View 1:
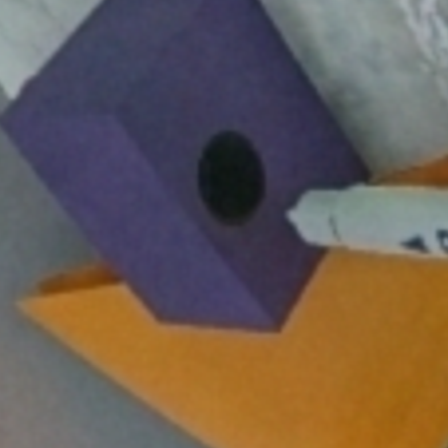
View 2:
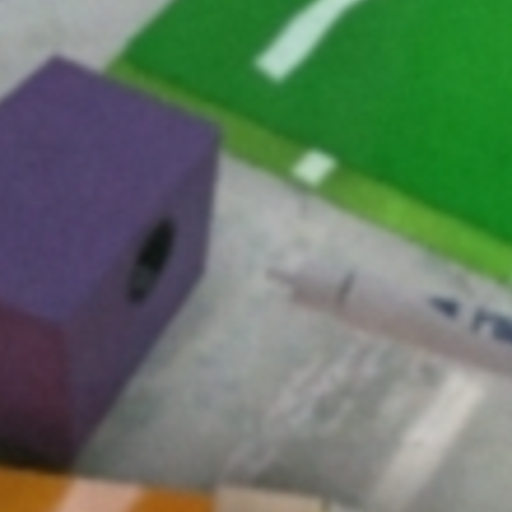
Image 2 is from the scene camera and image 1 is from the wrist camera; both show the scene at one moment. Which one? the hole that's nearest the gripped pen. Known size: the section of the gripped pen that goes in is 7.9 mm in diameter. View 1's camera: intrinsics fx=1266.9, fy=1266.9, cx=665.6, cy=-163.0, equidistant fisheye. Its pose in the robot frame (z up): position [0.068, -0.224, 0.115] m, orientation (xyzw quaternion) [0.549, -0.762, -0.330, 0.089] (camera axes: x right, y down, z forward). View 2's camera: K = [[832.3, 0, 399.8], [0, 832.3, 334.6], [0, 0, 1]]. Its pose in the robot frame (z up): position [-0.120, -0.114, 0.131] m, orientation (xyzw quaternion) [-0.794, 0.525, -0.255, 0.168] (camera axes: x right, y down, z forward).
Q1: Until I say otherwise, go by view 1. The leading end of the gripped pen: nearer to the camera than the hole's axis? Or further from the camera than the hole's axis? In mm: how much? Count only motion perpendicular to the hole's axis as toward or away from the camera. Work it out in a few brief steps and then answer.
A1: View 1: leading end at x=290, y=214, hole at x=232, y=178
View 2: leading end at x=265, y=269, hole at x=152, y=260
Let g be the gap along the axis, d the offset away from view 1's camera, and s the offset downward in view 1
s ≈ 5.8 mm
In view 1 it looks 8.6 mm out along the axis: 0.7 g + 0.71 d - 0.01 s = 8.6
In view 2 it looks -5.7 mm across the axis (down is positive): 0.99 d + 0.11 s = -5.7
Solving: g = 18.9 mm, d = -6.4 mm
Answer: 6.4 mm nearer
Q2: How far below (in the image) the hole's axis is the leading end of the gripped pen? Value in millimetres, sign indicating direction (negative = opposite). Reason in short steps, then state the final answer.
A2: Leading end at x=290, y=214, hole at x=232, y=178
Gap along the axis ≈ 18.8 mm
Pushed straight in, it lands at x=205, y=214
Its miss has a component of 35.7 px toward the bottom of the picture
Scale that way ≈ 6.17 px/mm
Offset = 35.7 / 6.17 = 5.8 mm
Answer: 5.8
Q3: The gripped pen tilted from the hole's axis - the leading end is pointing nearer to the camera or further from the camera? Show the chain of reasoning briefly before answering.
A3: If it were straight, the gripped pen would be seen about 47° from end-on
It's seen about 41° from end-on
Its rear end leans 47 - 41 = 6° nearer to the camera, so its leading end points further from the camera
Answer: further
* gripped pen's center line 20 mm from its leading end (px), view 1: x=385, y=221
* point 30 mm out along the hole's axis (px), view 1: x=373, y=174
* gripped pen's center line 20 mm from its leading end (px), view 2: x=386, y=307
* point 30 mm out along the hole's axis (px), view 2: x=320, y=332
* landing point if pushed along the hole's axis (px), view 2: x=155, y=222
